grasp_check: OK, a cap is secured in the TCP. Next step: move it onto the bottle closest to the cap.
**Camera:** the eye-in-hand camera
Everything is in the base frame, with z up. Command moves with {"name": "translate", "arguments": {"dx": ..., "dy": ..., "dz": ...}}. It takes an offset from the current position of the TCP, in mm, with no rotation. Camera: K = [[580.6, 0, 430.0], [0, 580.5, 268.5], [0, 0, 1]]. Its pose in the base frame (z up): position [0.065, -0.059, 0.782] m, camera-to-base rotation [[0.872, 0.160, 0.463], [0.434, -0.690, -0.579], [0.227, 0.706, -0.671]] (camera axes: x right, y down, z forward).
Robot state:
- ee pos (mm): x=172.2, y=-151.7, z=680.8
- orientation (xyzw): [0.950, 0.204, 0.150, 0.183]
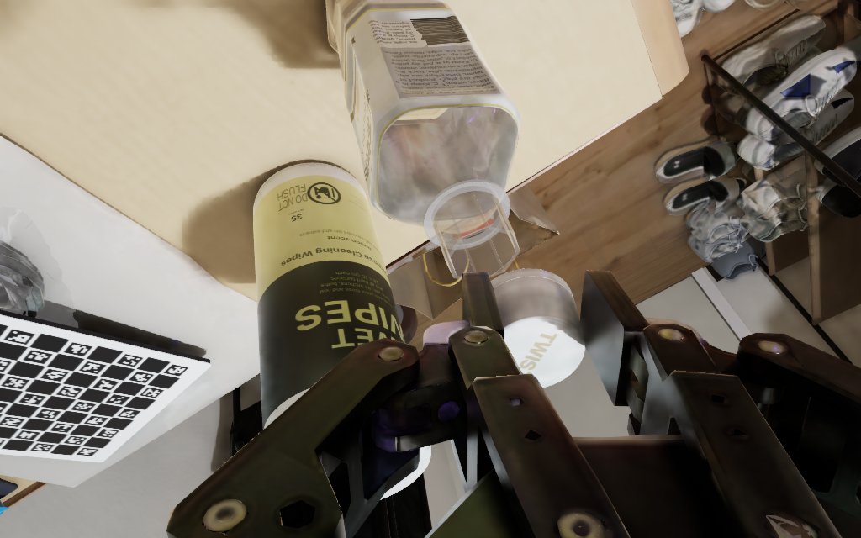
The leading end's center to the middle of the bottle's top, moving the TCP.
{"name": "translate", "arguments": {"dx": -7.0, "dy": -0.2, "dz": -23.1}}
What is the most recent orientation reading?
[0.950, 0.204, 0.150, 0.183]
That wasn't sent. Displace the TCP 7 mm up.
{"name": "translate", "arguments": {"dx": 0.0, "dy": 0.0, "dz": 7.0}}
